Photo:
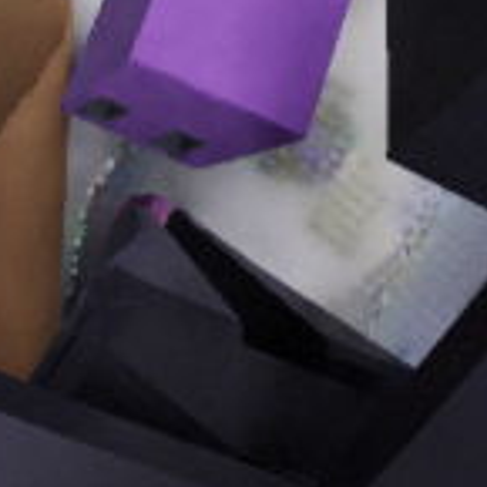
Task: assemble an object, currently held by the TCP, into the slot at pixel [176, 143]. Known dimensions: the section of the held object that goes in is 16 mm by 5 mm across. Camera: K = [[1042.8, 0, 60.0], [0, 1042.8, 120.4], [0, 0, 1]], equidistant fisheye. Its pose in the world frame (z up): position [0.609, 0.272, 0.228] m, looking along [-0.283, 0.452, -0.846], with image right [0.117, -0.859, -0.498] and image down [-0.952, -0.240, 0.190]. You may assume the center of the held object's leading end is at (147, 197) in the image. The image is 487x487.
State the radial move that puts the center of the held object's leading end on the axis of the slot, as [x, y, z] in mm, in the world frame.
[3.8, -4.5, 6.0]

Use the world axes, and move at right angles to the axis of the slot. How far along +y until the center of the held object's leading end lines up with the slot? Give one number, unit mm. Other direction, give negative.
-4.5

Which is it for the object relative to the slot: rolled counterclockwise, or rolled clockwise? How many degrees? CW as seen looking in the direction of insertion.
8 degrees clockwise

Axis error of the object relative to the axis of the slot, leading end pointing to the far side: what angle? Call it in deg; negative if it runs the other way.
0

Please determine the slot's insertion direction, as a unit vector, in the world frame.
[0.85, 0.00, -0.53]

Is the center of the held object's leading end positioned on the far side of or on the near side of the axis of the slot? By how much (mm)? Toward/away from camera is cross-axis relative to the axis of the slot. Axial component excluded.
Hard to tell from this view: somewhere between 0.0 mm and 12.0 mm to the far side. A closer look or another angle would help.

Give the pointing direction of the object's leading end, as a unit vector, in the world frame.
[0.85, 0.00, -0.53]

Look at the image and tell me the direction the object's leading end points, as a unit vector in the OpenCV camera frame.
[0.36, -0.91, 0.21]

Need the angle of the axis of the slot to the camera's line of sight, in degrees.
77

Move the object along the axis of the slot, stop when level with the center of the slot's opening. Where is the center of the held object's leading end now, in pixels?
(166, 149)
